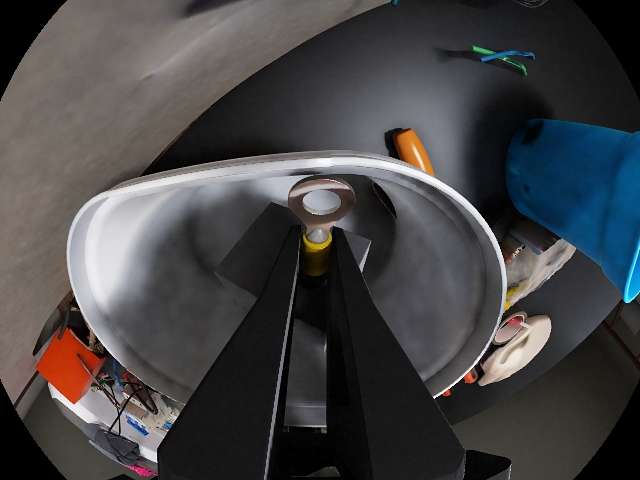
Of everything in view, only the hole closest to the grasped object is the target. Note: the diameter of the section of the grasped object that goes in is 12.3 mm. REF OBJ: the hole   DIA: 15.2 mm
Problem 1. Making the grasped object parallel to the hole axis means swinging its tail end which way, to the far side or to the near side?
far side

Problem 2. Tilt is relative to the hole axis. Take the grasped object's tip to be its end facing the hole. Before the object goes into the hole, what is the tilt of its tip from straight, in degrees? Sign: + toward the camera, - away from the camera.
-6°

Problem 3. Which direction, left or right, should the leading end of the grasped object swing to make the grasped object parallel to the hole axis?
right

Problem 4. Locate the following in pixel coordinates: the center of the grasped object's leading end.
[313, 261]

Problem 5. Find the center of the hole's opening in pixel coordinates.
[310, 272]

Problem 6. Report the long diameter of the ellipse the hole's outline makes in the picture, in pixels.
35 px

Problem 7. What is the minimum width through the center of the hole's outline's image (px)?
31 px

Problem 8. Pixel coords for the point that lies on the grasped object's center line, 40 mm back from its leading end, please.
[322, 190]

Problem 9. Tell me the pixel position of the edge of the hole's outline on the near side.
[311, 288]

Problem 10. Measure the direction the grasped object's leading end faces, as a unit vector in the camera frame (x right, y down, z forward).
[-0.08, 0.50, 0.86]

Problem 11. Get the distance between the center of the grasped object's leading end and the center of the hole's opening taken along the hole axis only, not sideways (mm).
12 mm

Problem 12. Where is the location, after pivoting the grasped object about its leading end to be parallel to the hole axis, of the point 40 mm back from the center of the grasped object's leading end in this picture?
[310, 179]

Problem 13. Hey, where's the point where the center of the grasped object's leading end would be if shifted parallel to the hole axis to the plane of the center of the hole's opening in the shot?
[314, 276]

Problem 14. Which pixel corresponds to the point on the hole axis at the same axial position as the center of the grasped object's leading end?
[308, 257]
